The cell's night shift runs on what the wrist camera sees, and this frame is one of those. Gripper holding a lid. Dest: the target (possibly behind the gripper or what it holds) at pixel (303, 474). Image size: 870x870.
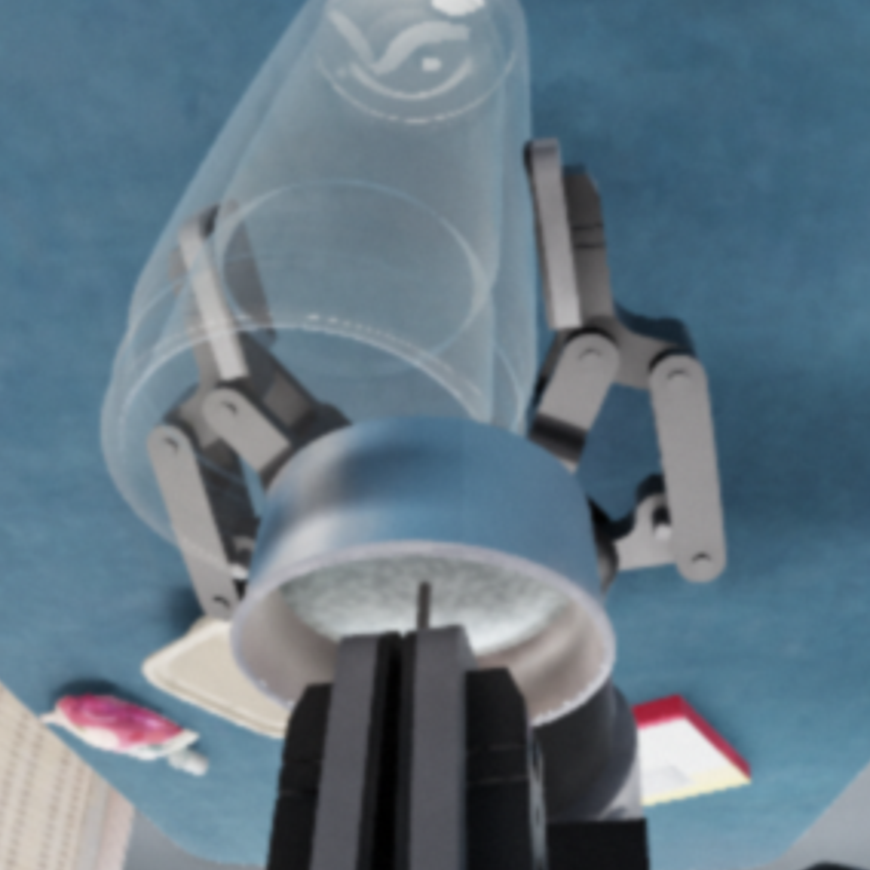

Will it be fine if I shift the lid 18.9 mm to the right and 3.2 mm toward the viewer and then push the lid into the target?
No. That move goes the wrong way. Shift the lid 18.9 mm to the left and 3.2 mm toward the viewer. Then slide it straight in.
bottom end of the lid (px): (426, 531)
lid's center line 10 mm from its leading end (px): (424, 588)
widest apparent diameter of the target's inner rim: 370 px
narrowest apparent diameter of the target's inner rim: 243 px
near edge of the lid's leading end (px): (454, 416)
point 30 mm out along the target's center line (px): (269, 657)
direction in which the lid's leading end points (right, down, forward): [-0.01, -0.86, 0.52]
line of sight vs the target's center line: 50°
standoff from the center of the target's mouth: 4.9 mm
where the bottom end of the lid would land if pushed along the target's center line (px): (428, 505)
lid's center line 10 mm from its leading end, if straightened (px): (422, 589)
